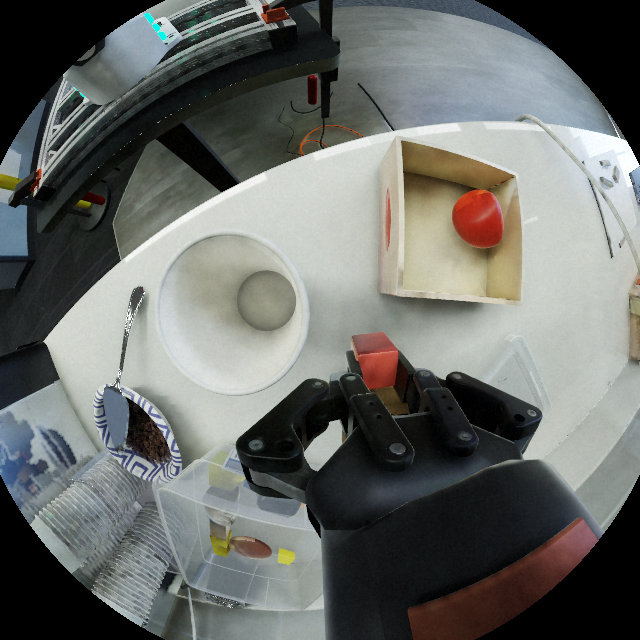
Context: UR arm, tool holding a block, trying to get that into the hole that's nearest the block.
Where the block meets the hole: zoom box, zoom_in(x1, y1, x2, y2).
zoom_in(290, 260, 490, 460)
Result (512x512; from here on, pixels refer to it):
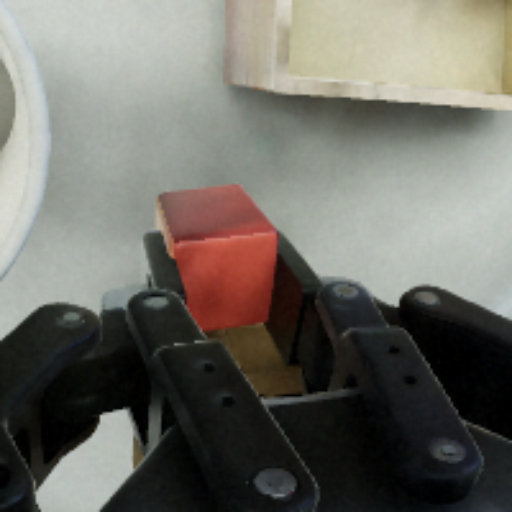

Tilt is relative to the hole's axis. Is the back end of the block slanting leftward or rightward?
It slants leftward.

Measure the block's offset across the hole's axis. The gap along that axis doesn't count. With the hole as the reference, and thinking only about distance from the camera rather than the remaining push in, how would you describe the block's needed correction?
Closer to the camera

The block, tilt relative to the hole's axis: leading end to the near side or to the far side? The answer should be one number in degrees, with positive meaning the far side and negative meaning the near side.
8

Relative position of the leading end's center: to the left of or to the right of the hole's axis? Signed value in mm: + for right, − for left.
-25

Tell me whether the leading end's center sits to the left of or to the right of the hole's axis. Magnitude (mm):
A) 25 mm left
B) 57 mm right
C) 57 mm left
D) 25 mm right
A

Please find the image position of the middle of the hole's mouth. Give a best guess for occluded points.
[293, 353]

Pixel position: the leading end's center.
[210, 300]

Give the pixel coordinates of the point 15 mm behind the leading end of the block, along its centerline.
[211, 251]

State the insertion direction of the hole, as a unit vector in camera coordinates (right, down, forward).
[-0.02, 0.99, 0.16]

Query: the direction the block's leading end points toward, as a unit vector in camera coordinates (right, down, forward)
[0.06, 0.96, 0.27]

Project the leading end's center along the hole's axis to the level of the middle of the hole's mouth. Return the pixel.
[206, 336]
